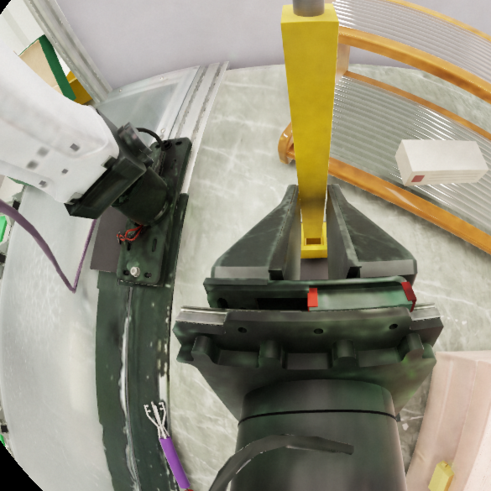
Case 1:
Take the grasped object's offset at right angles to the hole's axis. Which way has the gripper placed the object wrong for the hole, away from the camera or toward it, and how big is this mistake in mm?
Toward the camera, 3 mm.
